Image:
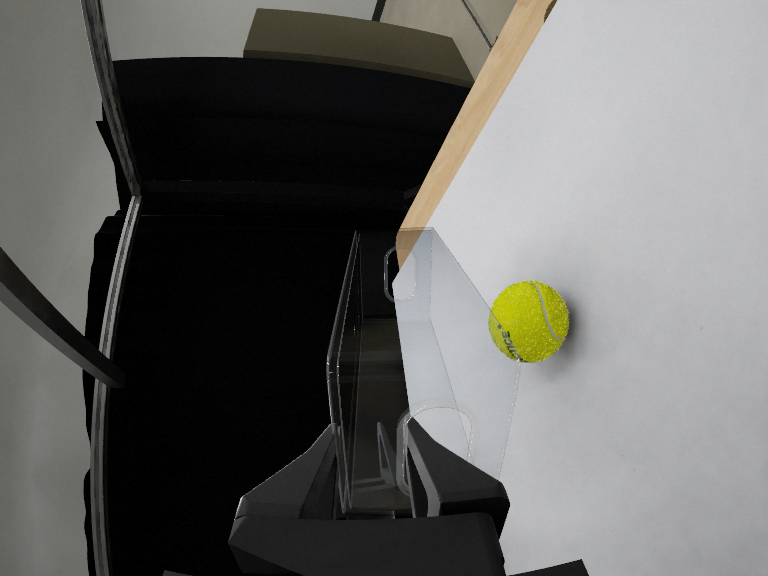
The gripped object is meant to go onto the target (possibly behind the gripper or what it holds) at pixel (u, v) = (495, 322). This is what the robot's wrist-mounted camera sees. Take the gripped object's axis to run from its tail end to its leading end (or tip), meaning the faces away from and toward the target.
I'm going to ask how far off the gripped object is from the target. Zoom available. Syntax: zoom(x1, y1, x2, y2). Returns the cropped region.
zoom(340, 166, 750, 576)
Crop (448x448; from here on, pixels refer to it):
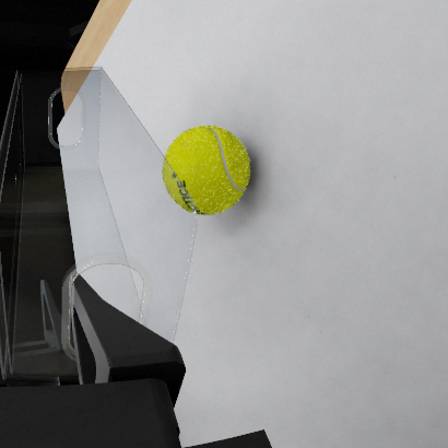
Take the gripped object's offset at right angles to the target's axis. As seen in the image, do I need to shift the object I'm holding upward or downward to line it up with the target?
upward
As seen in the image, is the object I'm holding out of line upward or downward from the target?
downward
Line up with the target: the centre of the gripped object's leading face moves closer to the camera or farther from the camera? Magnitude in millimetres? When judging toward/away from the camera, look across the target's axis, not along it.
farther, 10 mm
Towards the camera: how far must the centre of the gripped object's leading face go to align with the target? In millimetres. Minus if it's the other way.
-10
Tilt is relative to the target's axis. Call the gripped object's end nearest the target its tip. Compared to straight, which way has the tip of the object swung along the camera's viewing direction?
Toward the camera
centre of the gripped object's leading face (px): (125, 177)
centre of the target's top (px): (170, 171)
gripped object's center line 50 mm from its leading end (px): (47, 179)
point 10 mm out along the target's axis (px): (158, 171)
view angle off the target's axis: 57 degrees
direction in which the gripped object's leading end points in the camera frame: [1.00, -0.02, 0.02]
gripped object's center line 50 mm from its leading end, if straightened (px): (50, 179)
